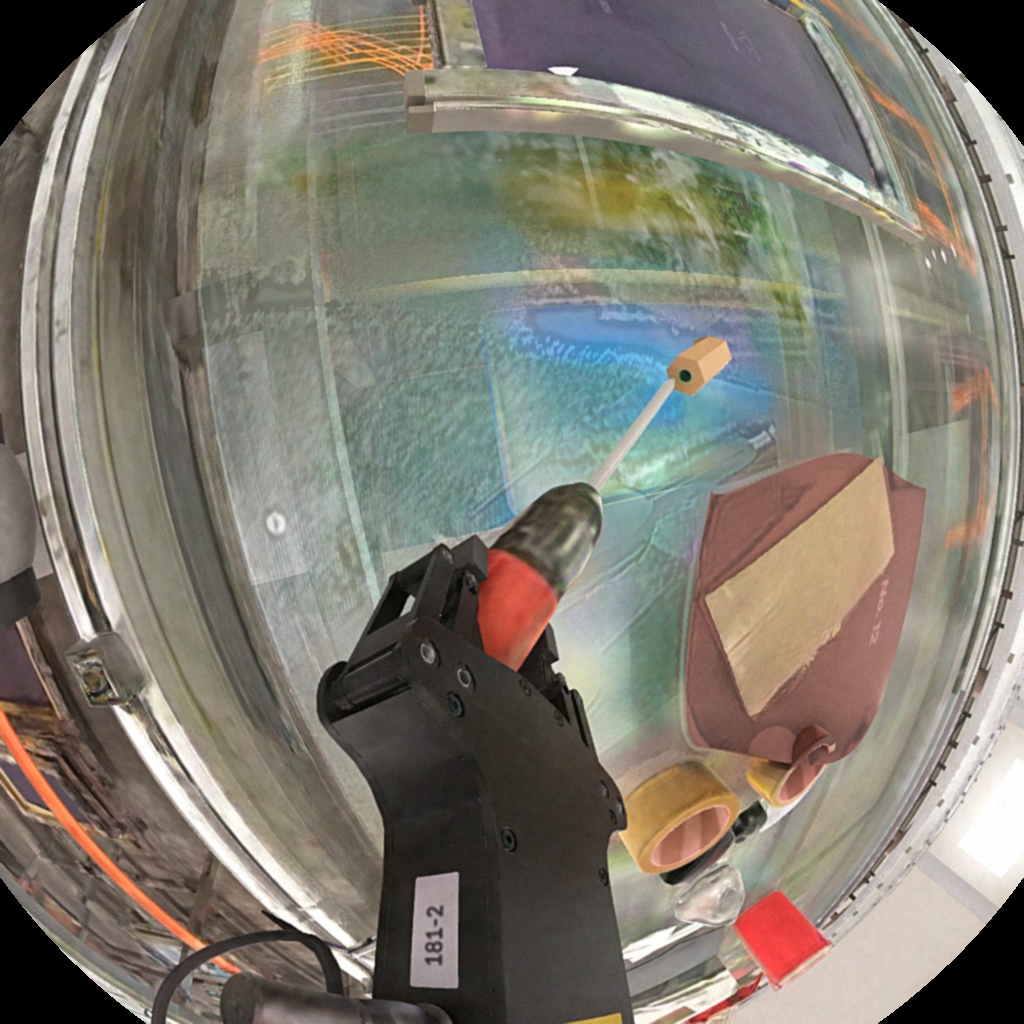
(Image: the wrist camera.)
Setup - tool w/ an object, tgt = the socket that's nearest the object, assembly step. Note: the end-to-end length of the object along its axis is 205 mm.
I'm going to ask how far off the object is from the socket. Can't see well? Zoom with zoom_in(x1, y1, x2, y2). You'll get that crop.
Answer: zoom_in(610, 320, 710, 420)
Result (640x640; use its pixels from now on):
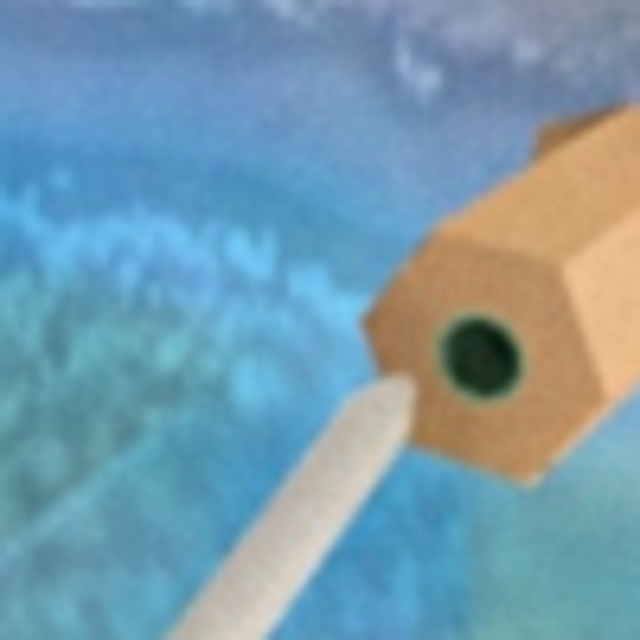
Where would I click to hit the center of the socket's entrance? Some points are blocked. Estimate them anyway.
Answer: x=481, y=358
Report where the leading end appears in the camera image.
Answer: x=404, y=382
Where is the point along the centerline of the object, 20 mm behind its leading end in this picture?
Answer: x=317, y=504
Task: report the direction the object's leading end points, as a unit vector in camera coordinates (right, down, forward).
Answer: [0.59, -0.68, 0.45]
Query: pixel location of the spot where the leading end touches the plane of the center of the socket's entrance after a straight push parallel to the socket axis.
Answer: x=414, y=374
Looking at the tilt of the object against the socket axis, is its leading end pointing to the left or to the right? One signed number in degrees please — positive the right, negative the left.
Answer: -4
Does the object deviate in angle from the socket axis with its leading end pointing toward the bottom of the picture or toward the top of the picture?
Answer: Up
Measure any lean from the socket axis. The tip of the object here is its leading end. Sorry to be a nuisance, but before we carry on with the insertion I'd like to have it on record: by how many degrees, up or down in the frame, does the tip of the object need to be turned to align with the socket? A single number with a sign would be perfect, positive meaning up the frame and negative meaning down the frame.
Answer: -12°
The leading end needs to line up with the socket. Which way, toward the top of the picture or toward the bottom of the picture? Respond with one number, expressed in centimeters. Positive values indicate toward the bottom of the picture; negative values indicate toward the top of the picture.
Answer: -0.4
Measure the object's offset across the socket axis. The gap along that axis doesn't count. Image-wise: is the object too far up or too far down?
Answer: Too far down
